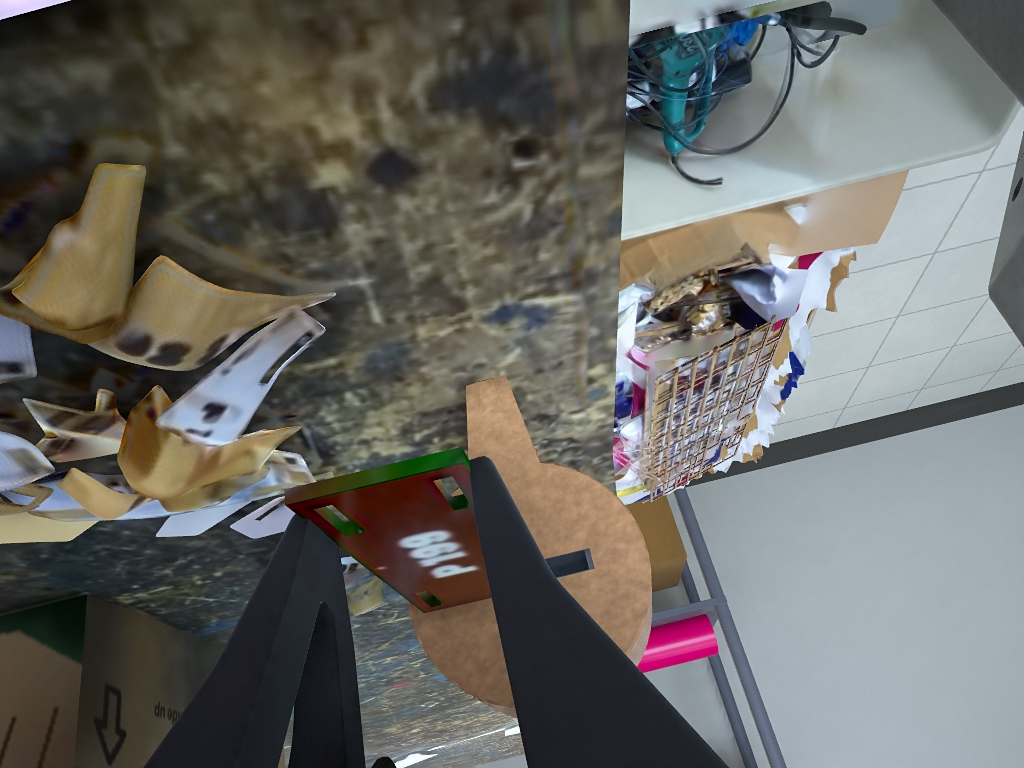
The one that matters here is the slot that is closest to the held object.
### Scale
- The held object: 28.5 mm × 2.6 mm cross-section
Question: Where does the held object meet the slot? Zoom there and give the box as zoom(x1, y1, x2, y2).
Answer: zoom(320, 370, 640, 690)
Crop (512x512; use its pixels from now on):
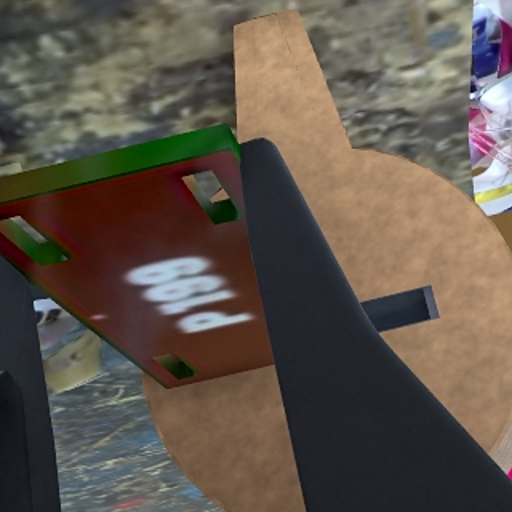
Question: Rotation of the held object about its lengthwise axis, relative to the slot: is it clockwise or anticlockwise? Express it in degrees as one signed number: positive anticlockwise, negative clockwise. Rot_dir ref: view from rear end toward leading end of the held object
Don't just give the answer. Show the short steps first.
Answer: Across its leading end, its midline runs from (165, 381) to (344, 339)
Matched to the slot, that would run from (165, 382) to (344, 338)
So it's rolled about 1° clockwise
Final answer: -1
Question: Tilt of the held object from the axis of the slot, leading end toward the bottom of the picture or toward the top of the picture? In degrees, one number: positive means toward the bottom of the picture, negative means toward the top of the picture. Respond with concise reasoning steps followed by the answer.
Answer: Leading end at (254, 360)
50 mm back along its center line: (168, 263)
If it were straight, that would be at (168, 258)
The difference has a component of 5.1 px toward the bottom of the picture
At about 8.25 px/mm, that's 5.1 / 8.25 = 0.6 mm
Its rear end leans asin(0.6 / 50) = 1° that way, so its leading end points toward the top of the picture
Final answer: -1
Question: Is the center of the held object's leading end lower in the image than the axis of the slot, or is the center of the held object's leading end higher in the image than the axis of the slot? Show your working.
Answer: Leading end at (254, 360), slot at (329, 327)
Gap along the axis ≈ 0.1 mm
Pushed straight in, it lands at (255, 360)
Its miss has a component of 30.1 px toward the bottom of the picture
Scale that way ≈ 6.51 px/mm
Offset = 30.1 / 6.51 = 4.6 mm
Final answer: Lower
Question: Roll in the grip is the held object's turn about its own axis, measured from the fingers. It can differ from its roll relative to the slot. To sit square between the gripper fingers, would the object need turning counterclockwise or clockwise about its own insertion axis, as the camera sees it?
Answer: Counterclockwise
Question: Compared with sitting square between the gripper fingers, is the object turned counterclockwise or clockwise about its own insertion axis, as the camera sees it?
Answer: Clockwise
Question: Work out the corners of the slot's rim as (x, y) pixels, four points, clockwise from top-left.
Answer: (231, 335), (422, 288), (430, 318), (236, 366)
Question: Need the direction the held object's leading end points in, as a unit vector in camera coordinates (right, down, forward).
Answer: [0.17, 0.47, 0.86]
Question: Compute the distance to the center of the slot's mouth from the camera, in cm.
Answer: 19.0 cm
